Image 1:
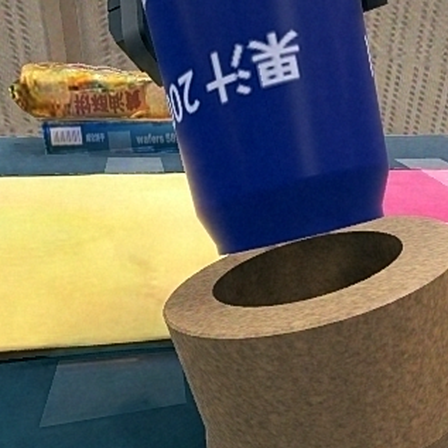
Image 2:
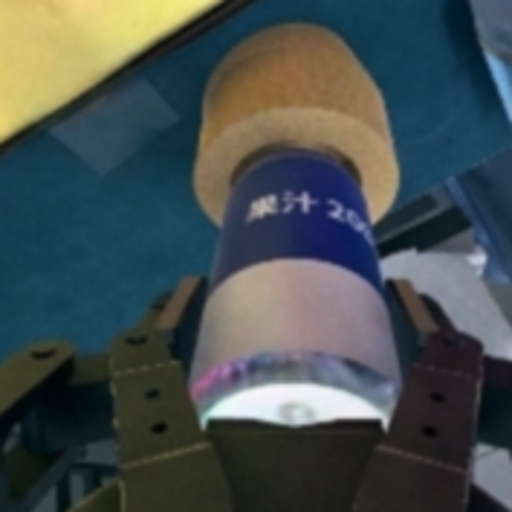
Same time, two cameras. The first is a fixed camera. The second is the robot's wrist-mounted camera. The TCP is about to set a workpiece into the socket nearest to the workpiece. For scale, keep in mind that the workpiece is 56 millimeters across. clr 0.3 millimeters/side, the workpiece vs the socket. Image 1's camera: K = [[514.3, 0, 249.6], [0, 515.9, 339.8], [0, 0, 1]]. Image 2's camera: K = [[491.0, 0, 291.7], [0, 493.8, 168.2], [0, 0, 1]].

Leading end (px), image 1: (299, 236)
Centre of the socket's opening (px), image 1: (303, 264)
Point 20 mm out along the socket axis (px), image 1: (287, 197)
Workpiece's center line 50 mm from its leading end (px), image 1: (261, 54)
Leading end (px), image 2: (296, 199)
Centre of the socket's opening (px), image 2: (296, 189)
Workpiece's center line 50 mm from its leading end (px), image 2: (295, 289)
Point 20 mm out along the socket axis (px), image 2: (296, 226)
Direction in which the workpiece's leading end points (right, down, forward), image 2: [0.01, -0.53, 0.85]
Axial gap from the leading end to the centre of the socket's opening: 8 mm
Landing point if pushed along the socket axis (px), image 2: (296, 185)
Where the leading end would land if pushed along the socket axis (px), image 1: (305, 261)
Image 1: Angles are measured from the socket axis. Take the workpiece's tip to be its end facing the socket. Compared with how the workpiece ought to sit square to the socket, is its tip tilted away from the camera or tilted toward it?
Toward it
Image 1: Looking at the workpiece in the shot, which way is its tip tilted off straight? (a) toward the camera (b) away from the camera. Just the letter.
a
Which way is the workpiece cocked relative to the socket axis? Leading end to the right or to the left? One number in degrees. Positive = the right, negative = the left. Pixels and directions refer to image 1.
-2
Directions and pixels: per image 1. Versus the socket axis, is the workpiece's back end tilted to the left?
No
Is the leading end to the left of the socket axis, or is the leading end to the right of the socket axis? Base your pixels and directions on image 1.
Right
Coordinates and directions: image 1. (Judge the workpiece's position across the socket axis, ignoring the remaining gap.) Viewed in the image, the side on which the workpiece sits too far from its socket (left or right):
Right
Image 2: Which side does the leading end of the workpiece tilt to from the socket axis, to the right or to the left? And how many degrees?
Right, 1°
